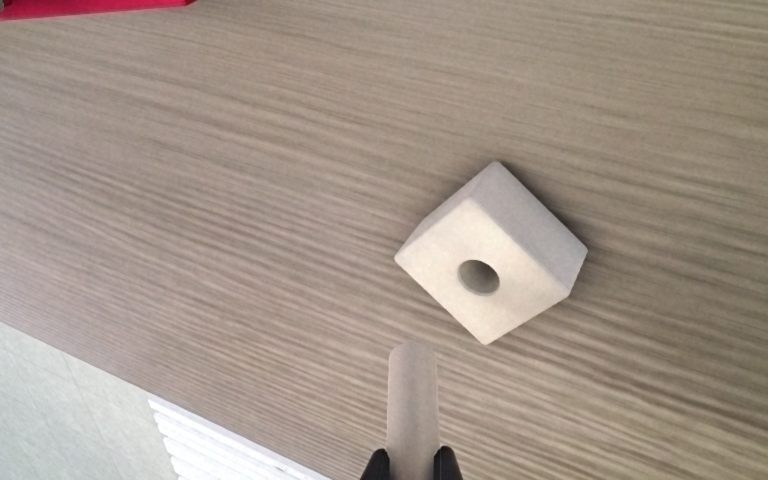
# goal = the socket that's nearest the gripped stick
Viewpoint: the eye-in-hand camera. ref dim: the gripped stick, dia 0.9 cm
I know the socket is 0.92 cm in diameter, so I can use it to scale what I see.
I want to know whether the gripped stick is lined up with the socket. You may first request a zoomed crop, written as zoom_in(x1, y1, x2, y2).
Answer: zoom_in(190, 160, 510, 480)
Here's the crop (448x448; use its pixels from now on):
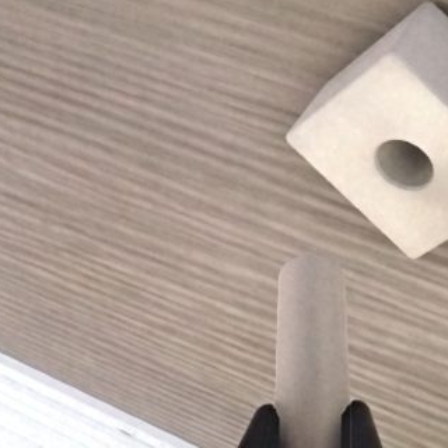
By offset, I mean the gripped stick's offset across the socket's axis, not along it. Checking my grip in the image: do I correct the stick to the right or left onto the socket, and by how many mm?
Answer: Right, 2.9 mm
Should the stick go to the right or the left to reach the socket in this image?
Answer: The right
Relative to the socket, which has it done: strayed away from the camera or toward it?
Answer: away
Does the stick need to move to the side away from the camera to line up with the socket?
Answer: No
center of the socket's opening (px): (402, 166)
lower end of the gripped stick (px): (311, 275)
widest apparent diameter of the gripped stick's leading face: 66 px
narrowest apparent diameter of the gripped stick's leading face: 44 px
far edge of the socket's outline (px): (391, 185)
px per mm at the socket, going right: 6.5
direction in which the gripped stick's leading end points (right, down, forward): [0.03, -0.63, 0.78]
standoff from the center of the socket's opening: 26.3 mm
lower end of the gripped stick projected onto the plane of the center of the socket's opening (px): (384, 161)
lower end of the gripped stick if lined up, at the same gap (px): (332, 283)
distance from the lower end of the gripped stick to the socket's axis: 3.1 mm
